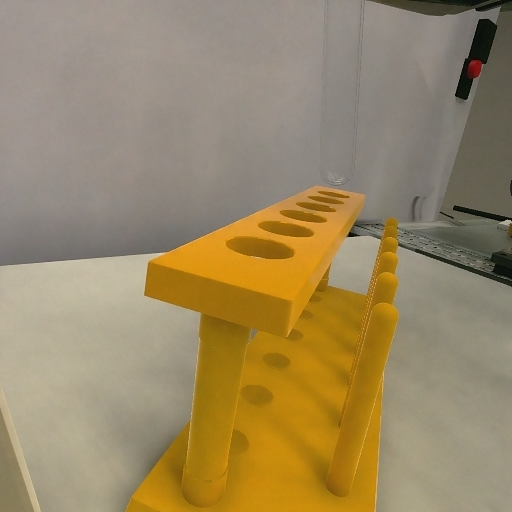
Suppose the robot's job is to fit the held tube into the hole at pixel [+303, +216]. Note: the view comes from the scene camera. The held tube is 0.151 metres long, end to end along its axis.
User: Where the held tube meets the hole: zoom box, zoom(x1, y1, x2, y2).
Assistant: zoom(170, 20, 450, 300)
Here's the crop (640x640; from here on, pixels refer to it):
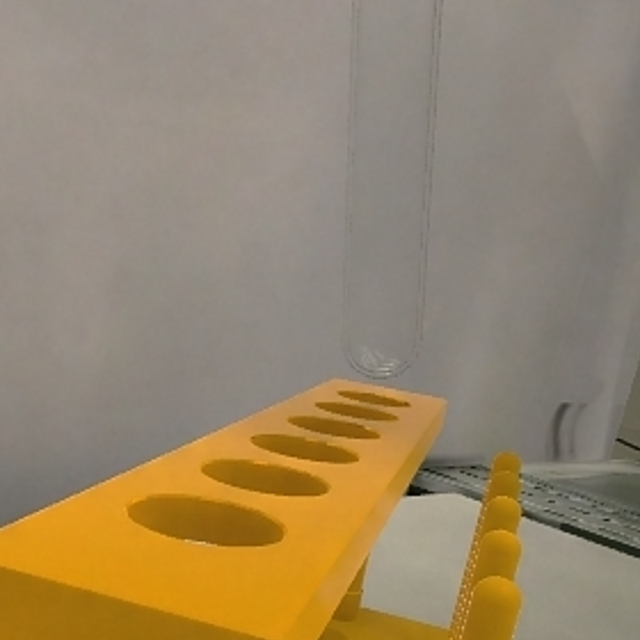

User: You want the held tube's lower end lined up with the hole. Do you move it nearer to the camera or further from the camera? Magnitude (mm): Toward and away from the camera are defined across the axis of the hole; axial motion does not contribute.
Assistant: Can't tell exactly from this view: probably between 3.0 mm further and 13.0 mm further. I'd look again from closer, or from another side.

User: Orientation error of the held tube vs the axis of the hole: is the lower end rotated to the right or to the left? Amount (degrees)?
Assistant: right, 9°

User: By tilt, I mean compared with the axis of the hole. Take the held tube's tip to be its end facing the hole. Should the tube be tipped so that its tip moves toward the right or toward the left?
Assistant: Its tip should move toward the left.

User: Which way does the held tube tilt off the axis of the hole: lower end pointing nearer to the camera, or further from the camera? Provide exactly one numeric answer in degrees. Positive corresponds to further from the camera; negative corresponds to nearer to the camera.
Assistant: 2

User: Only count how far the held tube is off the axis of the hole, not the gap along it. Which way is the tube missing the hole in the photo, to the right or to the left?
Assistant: It's missing it to the right.

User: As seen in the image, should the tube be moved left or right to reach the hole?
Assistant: Left

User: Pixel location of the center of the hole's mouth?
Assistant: (305, 448)

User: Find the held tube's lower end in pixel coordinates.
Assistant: (379, 378)

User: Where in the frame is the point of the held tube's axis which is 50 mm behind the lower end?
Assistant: (392, 90)

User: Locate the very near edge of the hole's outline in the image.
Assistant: (301, 458)

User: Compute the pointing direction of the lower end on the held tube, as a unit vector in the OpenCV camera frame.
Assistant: [0.02, 0.95, 0.32]

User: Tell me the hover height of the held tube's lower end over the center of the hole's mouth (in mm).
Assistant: 16.7 mm

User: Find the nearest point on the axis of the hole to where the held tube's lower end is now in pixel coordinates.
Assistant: (320, 366)

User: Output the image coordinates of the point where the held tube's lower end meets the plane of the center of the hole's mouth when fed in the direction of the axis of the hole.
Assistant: (361, 462)
